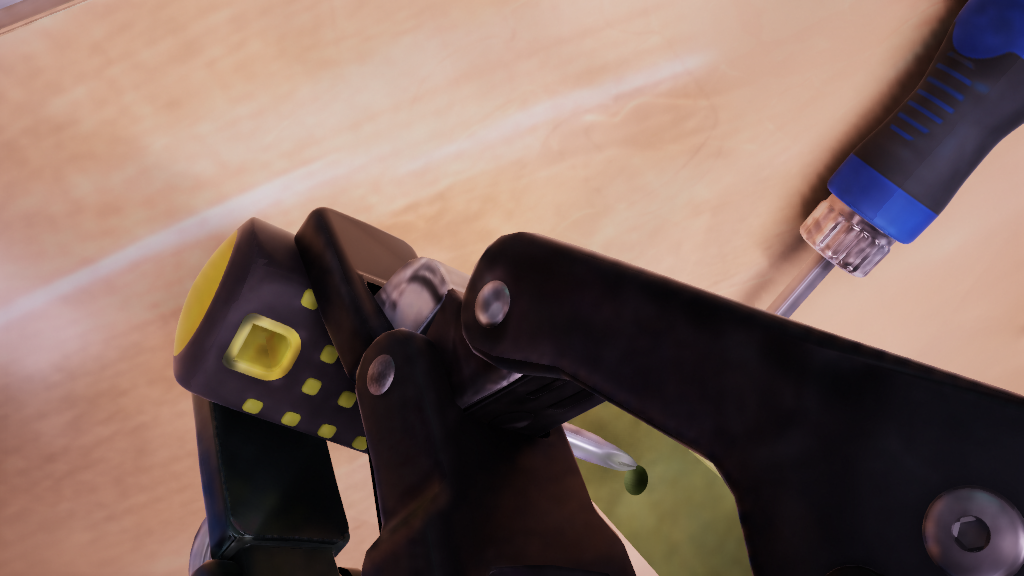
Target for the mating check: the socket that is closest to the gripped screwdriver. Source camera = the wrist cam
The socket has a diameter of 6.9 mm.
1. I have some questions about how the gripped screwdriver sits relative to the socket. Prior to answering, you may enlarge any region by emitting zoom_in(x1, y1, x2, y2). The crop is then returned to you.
zoom_in(550, 410, 680, 540)
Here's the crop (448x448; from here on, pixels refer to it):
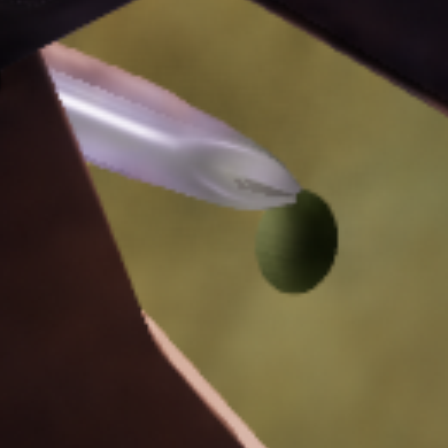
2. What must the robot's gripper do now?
Swing the gripped screwdriver's rear end 5° toward the bottom of the picture and 9° nearer to the camera, pivoting on its leading end. Shift the gripped screwdriver 0.3 cm toward the bottom of the picture. Then guide it straight in.
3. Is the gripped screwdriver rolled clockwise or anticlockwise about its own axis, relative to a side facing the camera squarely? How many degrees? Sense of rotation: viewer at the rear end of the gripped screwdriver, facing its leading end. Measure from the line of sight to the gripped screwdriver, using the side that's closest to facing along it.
7° clockwise
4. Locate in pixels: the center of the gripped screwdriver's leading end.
(292,192)
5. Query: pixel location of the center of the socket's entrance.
(295,241)
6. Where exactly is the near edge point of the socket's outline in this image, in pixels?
(336,252)
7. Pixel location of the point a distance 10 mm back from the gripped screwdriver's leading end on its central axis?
(181,147)
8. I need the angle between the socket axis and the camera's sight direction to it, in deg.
39
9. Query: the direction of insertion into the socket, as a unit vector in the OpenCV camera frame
[0.73, 0.32, 0.60]
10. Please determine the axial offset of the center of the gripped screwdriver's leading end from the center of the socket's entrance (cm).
0.2
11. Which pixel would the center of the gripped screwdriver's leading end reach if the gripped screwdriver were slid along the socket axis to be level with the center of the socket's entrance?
(308,196)
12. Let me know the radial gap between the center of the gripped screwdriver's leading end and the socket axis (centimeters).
0.3
